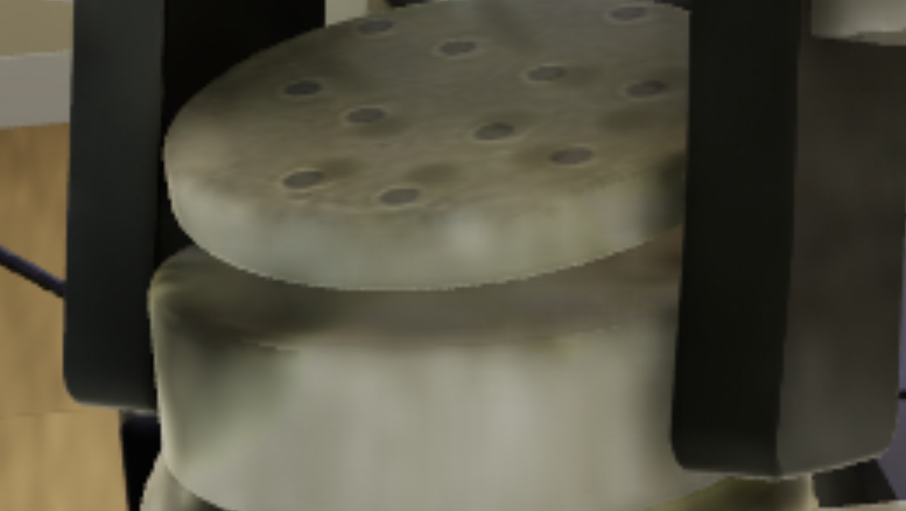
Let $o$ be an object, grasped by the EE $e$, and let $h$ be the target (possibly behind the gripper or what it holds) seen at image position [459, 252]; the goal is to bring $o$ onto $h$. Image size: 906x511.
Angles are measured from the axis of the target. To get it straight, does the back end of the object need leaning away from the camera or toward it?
Away from the camera
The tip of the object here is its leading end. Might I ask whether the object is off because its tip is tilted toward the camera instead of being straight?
No
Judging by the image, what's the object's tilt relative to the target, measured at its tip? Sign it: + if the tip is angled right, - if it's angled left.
4°
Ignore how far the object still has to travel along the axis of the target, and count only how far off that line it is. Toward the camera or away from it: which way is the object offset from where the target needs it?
Away
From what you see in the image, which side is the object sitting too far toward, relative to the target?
The right
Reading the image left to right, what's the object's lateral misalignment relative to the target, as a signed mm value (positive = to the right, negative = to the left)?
+0.9 mm
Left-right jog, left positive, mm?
0.9 mm
